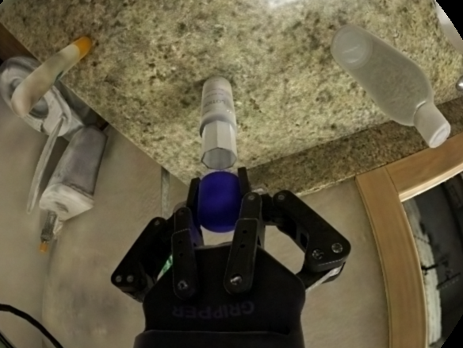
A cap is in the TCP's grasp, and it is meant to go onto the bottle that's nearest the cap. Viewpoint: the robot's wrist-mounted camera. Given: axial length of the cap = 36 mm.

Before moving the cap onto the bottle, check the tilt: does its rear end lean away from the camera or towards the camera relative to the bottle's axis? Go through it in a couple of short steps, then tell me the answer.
If it were straight, the cap would be seen about 59° from end-on
It's seen about 46° from end-on
Its rear end leans 59 - 46 = 13° towards the camera, so its leading end points away from the camera
Answer: Towards
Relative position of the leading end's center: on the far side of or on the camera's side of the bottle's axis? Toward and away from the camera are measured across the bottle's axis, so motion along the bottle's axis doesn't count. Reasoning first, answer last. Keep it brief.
Leading end at (220, 187), bottle at (219, 159)
Gap along the axis ≈ 17.5 mm
Pushed straight on, it lands at (220, 170)
Its miss has a component of 10.7 px away from the camera
Scale that way ≈ 0.72 px/mm
Offset = 10.7 / 0.72 = 14.9 mm
Answer: Far side
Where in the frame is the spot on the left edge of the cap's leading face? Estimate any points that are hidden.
(199, 188)
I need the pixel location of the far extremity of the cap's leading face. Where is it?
(221, 201)
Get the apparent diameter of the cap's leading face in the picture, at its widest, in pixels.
43 px
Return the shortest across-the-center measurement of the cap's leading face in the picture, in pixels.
30 px
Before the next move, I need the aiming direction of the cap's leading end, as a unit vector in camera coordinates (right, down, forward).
[-0.02, -0.68, 0.73]
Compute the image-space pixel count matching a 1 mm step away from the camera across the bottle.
0.8
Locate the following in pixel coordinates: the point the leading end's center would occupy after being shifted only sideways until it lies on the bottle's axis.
(219, 177)
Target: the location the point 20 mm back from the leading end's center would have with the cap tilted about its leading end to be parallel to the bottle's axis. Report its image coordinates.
(221, 209)
